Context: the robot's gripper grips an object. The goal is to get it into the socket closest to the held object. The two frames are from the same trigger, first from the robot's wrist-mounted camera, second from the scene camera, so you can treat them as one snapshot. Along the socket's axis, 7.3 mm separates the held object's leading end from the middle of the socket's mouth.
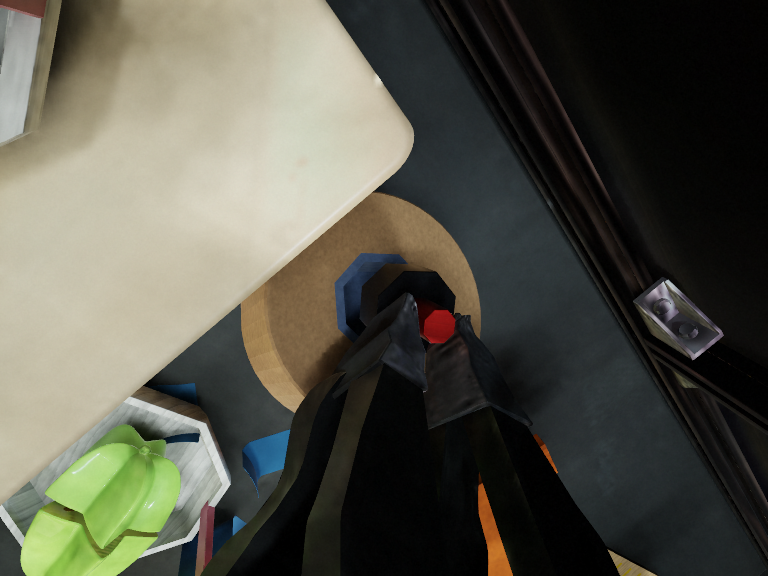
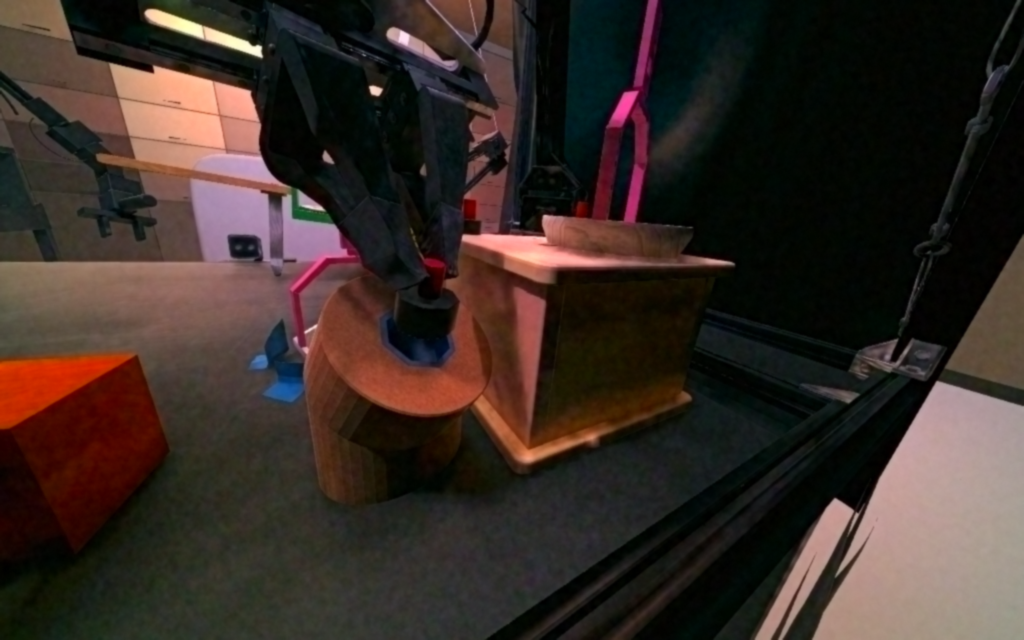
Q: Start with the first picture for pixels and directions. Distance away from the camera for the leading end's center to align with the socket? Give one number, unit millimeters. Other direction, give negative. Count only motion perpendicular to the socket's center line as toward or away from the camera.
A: 0

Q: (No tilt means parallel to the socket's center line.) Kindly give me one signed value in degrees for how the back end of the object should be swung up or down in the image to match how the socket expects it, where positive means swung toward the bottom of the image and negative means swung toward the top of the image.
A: -19°

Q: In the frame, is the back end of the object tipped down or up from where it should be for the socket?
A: down

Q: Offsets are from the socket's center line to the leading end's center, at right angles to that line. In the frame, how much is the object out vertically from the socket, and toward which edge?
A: 1 mm, toward the bottom edge

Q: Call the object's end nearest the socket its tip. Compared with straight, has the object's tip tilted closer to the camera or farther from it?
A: Farther from the camera.

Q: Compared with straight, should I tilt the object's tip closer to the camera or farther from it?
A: Closer to the camera.

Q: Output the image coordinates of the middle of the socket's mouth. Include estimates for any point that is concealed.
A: [385, 304]

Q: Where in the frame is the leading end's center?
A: [397, 302]

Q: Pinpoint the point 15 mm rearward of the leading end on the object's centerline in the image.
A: [417, 314]

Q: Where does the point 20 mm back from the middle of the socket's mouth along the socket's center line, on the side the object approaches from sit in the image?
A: [417, 292]

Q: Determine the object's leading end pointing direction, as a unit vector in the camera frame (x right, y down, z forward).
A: [-0.36, -0.19, 0.92]

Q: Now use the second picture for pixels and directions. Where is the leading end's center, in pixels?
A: [424, 324]

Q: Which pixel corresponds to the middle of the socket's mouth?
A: [419, 334]

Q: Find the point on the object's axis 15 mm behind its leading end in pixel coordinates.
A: [429, 293]

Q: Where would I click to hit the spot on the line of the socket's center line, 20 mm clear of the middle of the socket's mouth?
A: [438, 306]

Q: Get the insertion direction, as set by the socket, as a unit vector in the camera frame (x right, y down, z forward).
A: [-0.56, 0.62, 0.55]

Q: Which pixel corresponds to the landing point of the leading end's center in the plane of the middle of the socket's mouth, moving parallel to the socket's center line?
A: [417, 334]

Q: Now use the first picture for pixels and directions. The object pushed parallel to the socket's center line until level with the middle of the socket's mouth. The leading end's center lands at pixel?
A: [386, 306]
